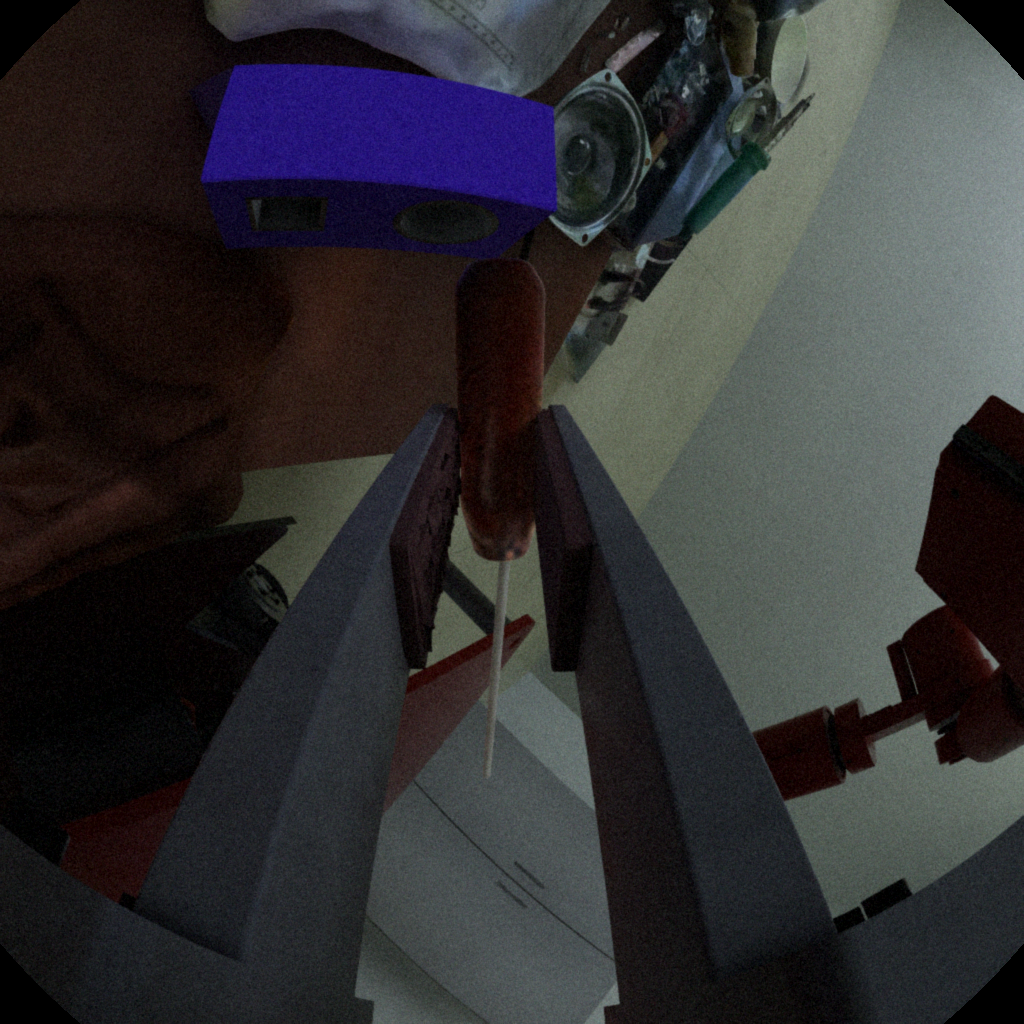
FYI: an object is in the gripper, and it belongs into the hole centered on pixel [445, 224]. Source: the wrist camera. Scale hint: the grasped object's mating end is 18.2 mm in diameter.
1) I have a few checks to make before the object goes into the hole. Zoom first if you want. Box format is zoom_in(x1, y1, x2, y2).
zoom_in(270, 0, 810, 540)
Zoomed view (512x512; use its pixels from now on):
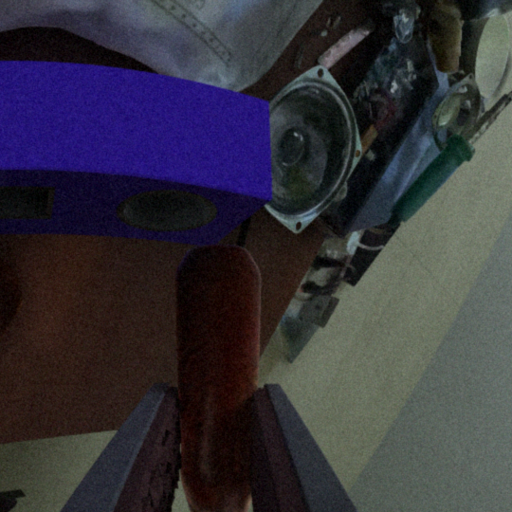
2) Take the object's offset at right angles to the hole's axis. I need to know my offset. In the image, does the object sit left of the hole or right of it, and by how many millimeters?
Right of it, 11.9 mm
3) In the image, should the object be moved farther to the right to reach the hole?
No
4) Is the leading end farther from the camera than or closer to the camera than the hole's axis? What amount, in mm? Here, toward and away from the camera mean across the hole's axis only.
closer, 14.8 mm
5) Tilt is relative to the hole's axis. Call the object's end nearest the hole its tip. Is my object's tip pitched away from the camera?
No.
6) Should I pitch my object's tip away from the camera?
Yes.
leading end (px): (218, 247)
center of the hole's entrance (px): (166, 212)
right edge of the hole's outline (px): (209, 212)
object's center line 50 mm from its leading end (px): (215, 470)
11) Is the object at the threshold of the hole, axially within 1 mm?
no
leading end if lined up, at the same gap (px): (164, 268)
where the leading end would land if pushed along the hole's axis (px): (218, 185)
